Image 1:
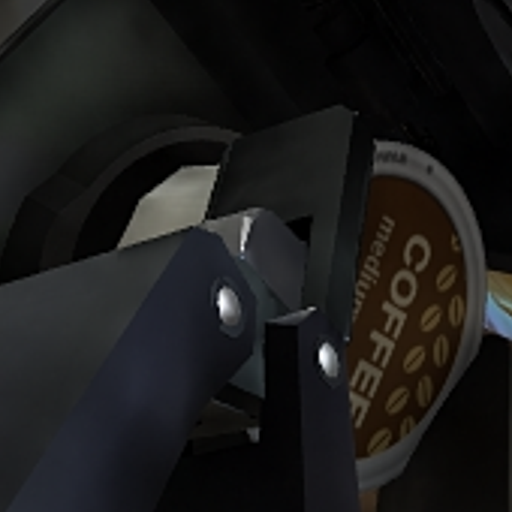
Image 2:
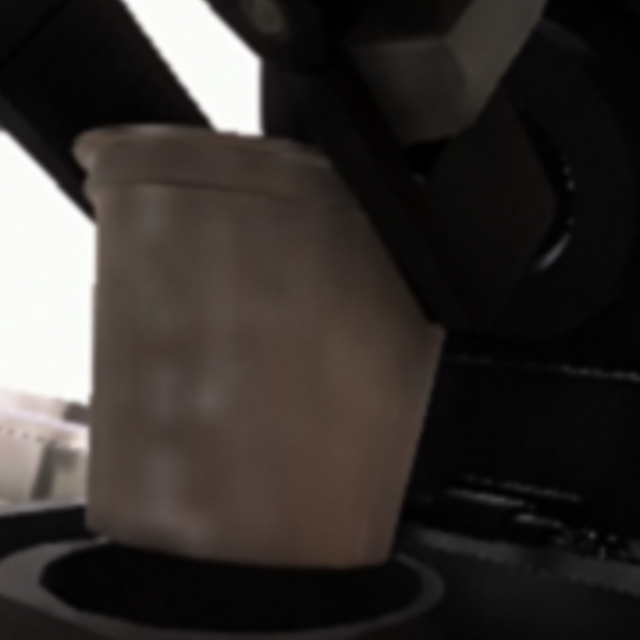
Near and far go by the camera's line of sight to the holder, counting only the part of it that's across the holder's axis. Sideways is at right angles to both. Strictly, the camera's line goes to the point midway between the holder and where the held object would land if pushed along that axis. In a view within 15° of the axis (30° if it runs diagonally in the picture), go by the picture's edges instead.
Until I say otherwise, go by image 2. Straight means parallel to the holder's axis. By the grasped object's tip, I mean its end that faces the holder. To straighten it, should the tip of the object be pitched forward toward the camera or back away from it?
The tip should be pitched back away from the camera.
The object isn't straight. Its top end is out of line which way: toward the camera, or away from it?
away
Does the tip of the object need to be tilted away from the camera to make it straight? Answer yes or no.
yes
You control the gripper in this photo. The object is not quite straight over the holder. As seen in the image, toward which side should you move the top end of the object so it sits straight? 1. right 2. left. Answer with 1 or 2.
2
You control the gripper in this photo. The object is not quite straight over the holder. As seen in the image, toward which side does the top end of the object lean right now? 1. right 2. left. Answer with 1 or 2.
1
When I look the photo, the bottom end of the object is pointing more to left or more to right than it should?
left
